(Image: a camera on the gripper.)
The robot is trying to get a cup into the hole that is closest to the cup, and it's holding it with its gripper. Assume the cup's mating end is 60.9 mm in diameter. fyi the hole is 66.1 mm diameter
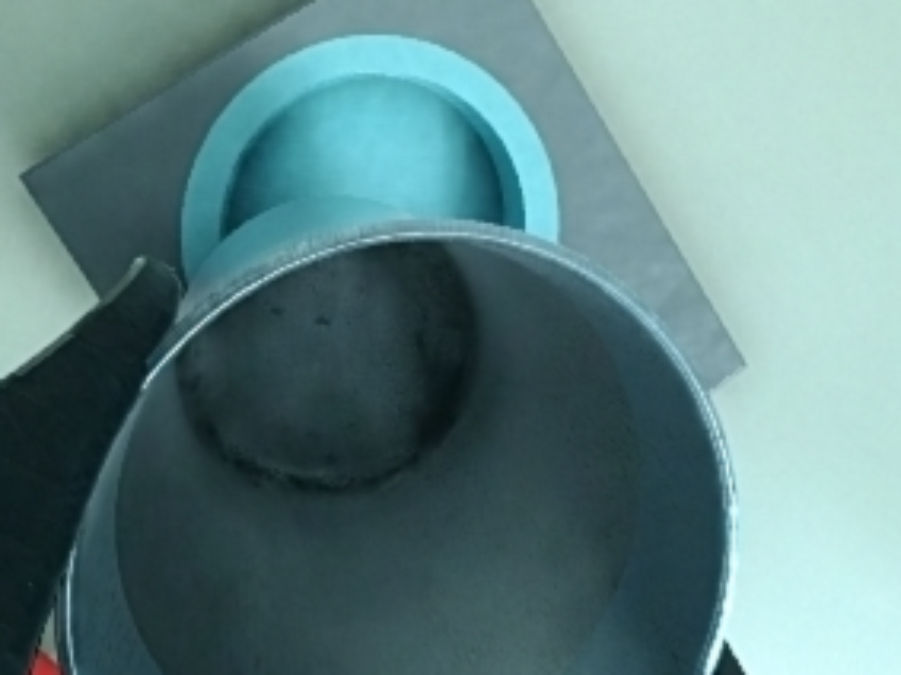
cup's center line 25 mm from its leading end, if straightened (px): (351, 383)
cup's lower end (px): (328, 344)
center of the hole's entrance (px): (378, 227)
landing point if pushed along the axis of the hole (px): (321, 330)
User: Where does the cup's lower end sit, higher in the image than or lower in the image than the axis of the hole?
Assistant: lower
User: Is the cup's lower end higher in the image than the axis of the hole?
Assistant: no
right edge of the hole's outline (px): (525, 222)
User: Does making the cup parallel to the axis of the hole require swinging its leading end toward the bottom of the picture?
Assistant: yes
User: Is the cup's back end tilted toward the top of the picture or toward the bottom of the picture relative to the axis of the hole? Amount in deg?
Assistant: 3° down
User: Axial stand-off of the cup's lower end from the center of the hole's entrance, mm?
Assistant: Hard to tell when looking along the axis: roughly 5 to 25 mm. A side view would settle it.
